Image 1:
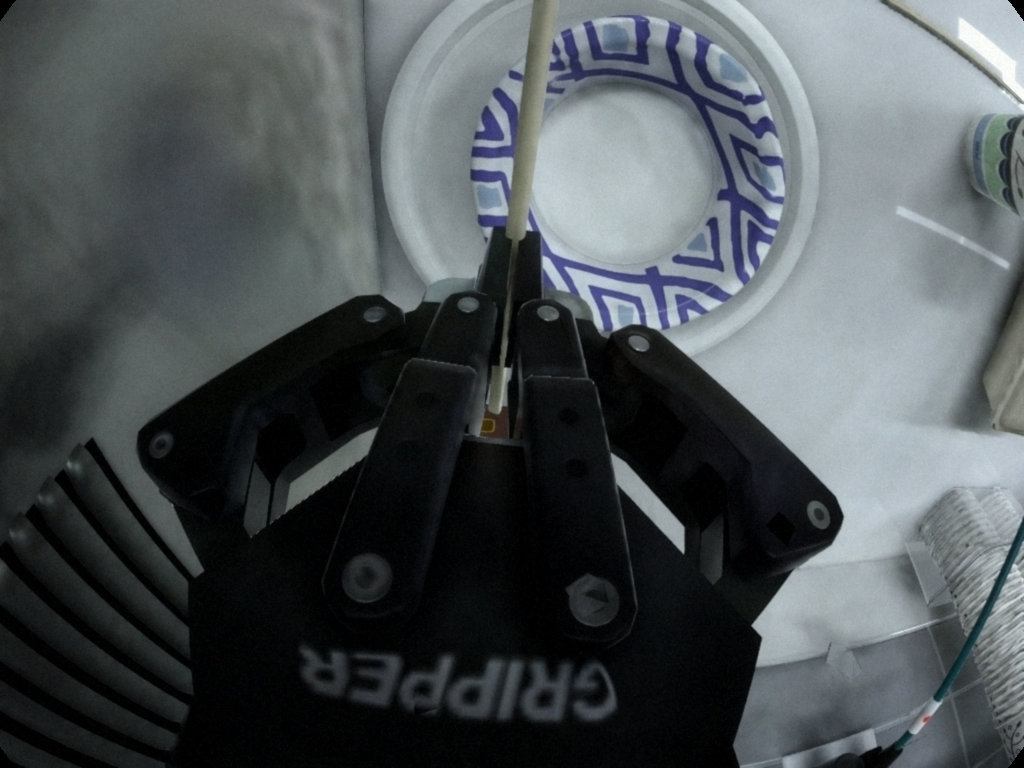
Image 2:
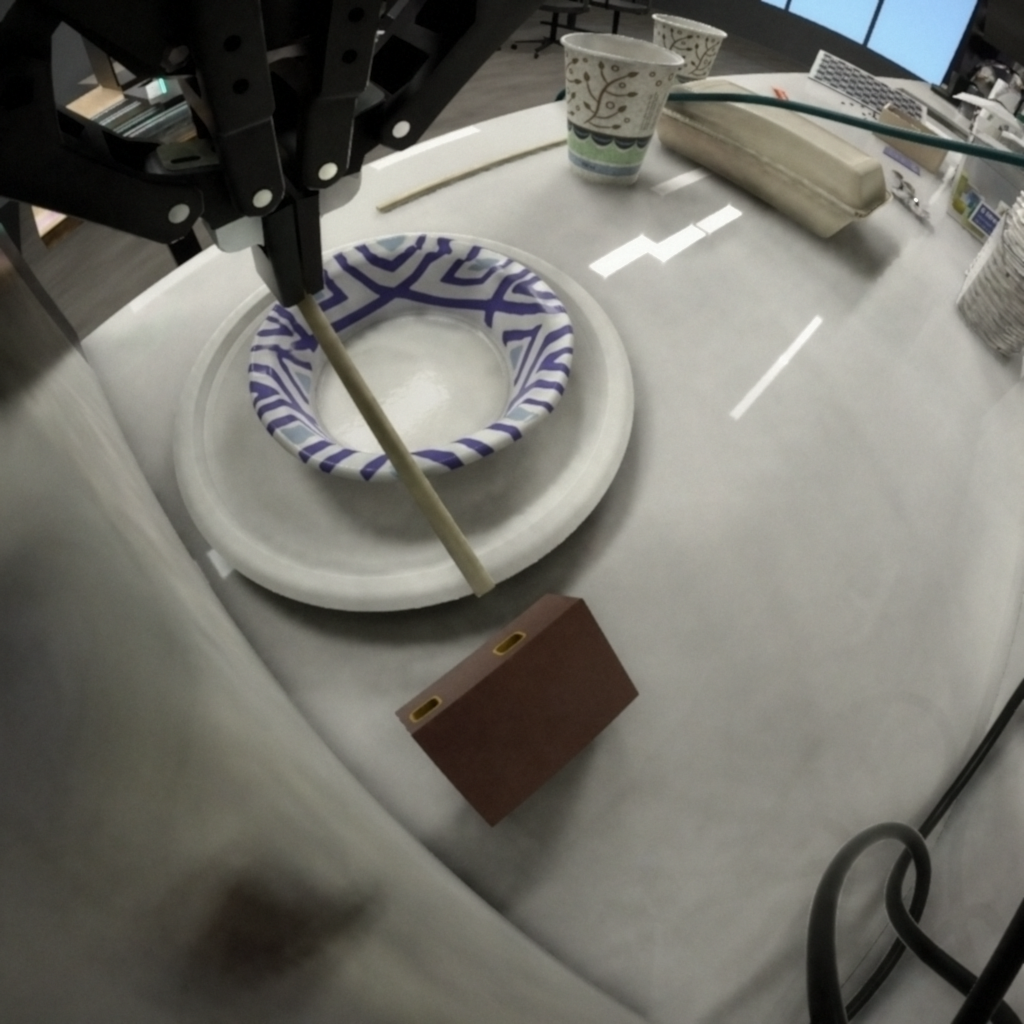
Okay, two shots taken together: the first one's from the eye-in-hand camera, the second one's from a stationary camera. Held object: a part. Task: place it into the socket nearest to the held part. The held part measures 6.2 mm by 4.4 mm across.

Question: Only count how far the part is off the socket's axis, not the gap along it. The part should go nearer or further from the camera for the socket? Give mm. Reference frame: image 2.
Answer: Nearer, 4.0 mm.
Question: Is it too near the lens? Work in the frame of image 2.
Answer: No
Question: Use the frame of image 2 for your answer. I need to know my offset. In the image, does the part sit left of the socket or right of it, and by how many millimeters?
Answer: Right of it, 2.8 mm
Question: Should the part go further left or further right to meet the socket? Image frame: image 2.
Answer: left
